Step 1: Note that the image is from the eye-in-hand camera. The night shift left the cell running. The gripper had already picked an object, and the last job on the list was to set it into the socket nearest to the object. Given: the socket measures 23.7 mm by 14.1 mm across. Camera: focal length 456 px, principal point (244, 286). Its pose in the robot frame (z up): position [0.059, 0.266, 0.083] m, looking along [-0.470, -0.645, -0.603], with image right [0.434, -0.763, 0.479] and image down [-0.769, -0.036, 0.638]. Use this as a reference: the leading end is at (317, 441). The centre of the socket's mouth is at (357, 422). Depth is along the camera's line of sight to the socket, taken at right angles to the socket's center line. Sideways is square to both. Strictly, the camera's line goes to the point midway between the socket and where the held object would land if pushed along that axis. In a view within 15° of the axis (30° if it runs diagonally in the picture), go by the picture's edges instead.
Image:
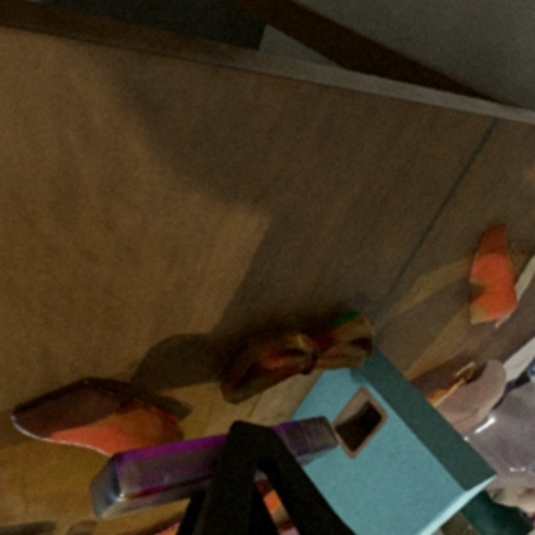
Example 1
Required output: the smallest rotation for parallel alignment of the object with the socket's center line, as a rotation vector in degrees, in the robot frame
[2, 0, 0]
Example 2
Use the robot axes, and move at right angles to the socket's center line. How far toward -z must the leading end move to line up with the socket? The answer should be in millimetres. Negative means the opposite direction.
3.7
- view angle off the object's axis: 44.2°
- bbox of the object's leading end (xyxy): [296, 415, 340, 463]
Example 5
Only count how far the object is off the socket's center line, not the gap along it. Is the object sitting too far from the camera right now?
No
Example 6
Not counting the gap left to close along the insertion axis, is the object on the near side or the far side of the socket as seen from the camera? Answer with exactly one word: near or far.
near
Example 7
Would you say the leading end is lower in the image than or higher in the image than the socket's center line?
lower
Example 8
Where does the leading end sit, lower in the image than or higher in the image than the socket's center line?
lower
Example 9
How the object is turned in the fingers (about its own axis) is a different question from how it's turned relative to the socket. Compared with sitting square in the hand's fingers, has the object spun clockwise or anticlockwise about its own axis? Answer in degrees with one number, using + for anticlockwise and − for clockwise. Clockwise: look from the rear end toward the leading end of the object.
-11.0
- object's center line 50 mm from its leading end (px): (205, 465)
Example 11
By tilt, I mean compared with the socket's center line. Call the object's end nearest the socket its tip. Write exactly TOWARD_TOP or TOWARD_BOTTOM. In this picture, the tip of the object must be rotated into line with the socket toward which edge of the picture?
TOWARD_TOP
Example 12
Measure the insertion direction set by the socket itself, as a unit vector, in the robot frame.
[0.00, -1.00, 0.00]
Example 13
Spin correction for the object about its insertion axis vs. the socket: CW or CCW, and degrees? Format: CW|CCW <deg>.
CCW 12.8
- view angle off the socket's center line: 38.1°
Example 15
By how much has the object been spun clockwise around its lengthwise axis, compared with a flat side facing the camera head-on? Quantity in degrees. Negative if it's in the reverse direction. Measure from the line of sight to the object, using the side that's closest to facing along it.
-16.0
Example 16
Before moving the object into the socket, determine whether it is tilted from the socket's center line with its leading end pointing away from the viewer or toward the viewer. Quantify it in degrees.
toward, 1.0°
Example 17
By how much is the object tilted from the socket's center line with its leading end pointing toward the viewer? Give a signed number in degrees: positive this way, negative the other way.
1.0
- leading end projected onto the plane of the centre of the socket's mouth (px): (364, 428)
